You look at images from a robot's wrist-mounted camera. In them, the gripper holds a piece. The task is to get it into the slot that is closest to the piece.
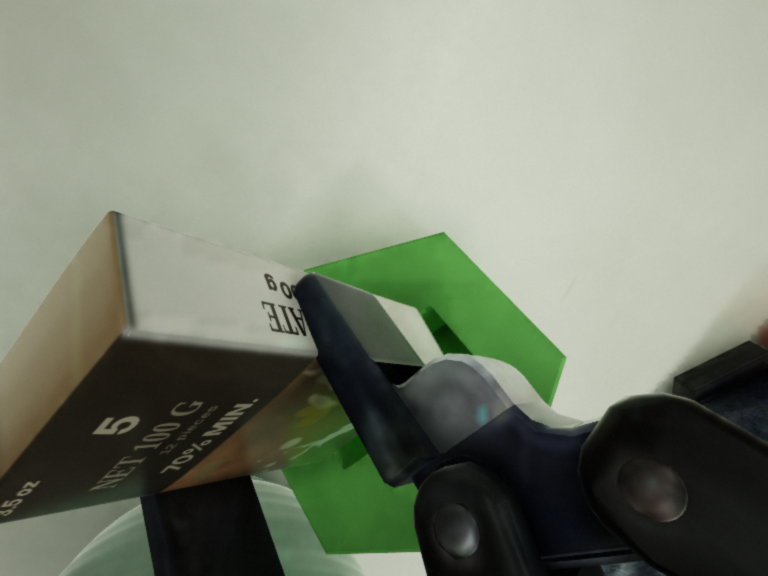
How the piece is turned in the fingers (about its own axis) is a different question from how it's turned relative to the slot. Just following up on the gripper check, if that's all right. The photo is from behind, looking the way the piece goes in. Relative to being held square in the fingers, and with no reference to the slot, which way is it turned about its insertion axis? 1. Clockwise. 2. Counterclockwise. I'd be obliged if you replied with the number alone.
1

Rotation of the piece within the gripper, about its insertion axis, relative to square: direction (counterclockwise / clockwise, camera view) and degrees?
clockwise, 7.1°

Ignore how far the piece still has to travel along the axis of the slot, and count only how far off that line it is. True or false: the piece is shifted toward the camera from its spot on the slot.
False

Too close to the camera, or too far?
Too far.

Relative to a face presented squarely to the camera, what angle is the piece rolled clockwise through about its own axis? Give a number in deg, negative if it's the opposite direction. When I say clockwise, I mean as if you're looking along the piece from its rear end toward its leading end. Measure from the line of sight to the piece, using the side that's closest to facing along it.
-31.9

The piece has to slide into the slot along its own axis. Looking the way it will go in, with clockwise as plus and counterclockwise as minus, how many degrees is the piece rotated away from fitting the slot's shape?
+7.6°

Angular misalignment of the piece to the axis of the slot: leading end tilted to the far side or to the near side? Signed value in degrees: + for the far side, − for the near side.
-14.4
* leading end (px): (367, 385)
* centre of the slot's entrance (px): (387, 386)
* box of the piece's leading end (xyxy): [299, 303, 453, 461]
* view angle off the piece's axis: 37.2°
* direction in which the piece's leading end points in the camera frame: [0.57, 0.20, 0.79]
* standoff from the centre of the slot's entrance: 0.0089 m
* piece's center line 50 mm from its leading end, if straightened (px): (249, 381)
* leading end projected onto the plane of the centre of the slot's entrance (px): (378, 385)
